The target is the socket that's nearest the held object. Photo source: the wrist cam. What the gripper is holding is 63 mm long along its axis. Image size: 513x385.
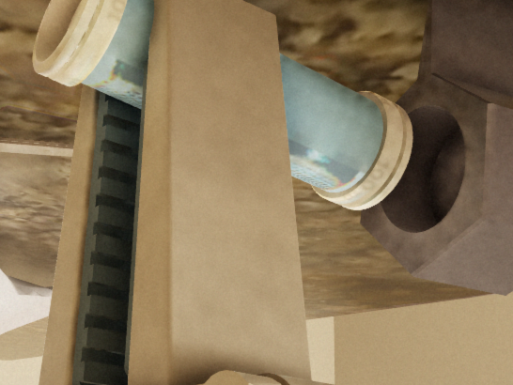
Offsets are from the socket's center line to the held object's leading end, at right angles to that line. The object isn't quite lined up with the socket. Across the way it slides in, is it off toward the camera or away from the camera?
away

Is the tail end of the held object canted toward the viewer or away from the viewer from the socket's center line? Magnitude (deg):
4.0 degrees toward

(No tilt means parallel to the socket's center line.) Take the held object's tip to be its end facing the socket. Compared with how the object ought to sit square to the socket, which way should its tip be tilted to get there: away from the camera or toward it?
Toward it

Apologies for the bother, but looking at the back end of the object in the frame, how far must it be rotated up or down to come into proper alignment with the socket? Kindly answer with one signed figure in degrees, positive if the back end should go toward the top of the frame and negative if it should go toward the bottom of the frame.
-9.1°

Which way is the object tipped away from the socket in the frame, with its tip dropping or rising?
dropping
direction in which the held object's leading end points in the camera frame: [0.84, 0.39, 0.37]
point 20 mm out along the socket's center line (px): (316, 142)
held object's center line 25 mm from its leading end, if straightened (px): (243, 123)
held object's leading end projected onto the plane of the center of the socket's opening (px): (393, 162)
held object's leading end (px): (370, 156)
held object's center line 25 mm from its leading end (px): (256, 102)
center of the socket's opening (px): (418, 168)
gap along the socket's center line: 4.9 mm
